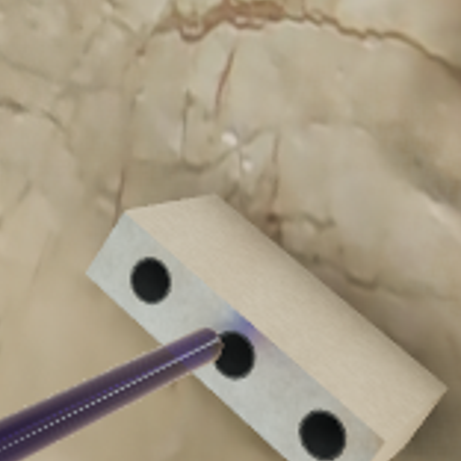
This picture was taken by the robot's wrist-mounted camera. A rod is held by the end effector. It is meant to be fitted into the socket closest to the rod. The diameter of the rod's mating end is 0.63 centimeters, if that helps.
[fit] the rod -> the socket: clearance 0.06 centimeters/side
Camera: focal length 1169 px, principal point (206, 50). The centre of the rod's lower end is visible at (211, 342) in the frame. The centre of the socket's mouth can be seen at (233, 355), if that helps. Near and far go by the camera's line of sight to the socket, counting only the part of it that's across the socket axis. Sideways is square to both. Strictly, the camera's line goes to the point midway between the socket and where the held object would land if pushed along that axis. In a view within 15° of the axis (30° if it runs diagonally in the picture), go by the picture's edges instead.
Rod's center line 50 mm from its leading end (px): (61, 414)
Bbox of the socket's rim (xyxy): [214, 333, 252, 376]
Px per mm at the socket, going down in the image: 5.7
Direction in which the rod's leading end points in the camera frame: [0.43, 0.02, 0.90]
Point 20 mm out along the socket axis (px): (181, 380)
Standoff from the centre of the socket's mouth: 1 mm
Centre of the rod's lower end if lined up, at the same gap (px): (231, 356)
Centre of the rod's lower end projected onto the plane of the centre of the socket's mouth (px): (214, 341)
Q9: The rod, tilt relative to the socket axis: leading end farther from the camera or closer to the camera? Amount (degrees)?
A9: Farther, 1°
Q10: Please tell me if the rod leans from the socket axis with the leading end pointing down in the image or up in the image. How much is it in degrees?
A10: Up, 1°
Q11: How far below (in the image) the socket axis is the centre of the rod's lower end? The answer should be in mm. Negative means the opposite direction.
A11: -4
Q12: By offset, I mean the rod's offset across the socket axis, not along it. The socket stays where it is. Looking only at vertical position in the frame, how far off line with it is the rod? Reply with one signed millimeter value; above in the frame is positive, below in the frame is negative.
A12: +4 mm
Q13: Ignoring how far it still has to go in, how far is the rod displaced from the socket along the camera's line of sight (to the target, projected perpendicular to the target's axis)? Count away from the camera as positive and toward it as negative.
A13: +2 mm
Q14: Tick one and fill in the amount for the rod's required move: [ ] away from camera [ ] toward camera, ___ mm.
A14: Toward camera, 2 mm
